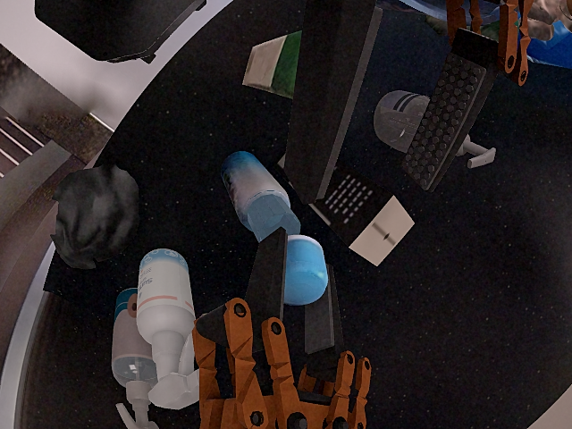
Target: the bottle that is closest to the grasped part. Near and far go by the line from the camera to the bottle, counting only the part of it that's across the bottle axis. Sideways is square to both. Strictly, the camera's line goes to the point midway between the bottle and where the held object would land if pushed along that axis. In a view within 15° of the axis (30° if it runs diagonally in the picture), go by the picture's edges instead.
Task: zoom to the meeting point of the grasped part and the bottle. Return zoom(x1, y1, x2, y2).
zoom(220, 180, 370, 330)
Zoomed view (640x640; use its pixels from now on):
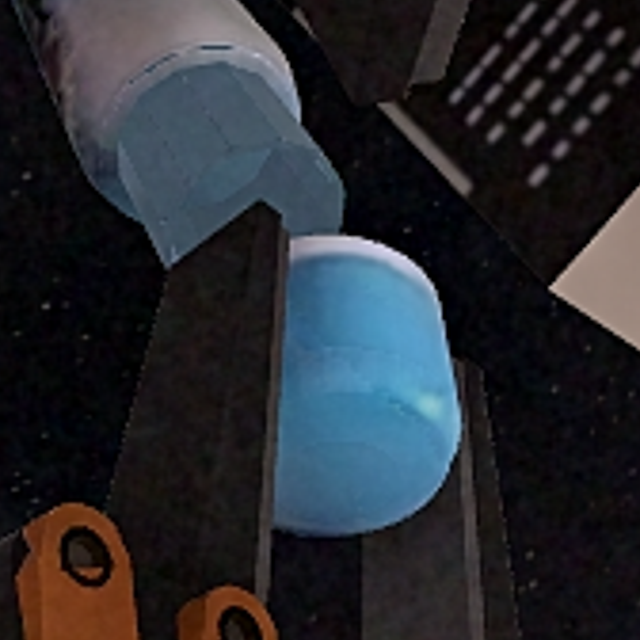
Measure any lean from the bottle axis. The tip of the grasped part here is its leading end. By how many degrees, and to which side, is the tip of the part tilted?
19° to the right
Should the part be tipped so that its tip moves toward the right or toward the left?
Its tip should move toward the left.
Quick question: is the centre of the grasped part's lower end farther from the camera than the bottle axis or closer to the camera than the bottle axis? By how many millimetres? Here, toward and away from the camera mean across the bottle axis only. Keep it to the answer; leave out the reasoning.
farther, 13 mm
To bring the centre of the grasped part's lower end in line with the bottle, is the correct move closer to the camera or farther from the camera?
closer
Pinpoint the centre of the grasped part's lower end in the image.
(323, 327)
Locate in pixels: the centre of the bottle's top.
(256, 226)
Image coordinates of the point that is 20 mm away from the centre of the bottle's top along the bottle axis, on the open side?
(302, 298)
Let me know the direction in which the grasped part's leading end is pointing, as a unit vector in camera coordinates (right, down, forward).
[-0.02, -0.55, 0.83]
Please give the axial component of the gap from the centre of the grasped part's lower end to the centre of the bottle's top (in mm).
15 mm
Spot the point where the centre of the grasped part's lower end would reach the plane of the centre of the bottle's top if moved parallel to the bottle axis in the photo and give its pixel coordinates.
(288, 273)
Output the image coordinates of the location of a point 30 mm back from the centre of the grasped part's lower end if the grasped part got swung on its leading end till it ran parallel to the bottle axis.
(405, 454)
